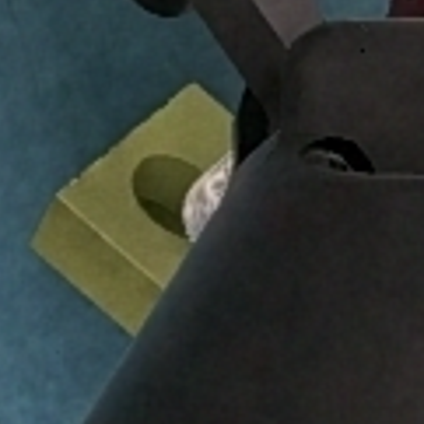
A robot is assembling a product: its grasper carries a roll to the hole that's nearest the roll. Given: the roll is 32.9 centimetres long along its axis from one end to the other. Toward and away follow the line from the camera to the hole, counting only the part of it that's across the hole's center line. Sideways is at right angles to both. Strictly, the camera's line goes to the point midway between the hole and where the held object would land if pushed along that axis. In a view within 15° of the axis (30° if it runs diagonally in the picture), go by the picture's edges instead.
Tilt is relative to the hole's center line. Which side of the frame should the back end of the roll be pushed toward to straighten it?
Left
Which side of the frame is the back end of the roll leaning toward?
Right
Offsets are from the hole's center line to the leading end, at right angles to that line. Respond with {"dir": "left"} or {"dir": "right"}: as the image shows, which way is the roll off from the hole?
{"dir": "right"}
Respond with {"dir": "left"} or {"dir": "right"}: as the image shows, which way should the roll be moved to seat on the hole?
{"dir": "left"}
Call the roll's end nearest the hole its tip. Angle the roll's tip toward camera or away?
toward
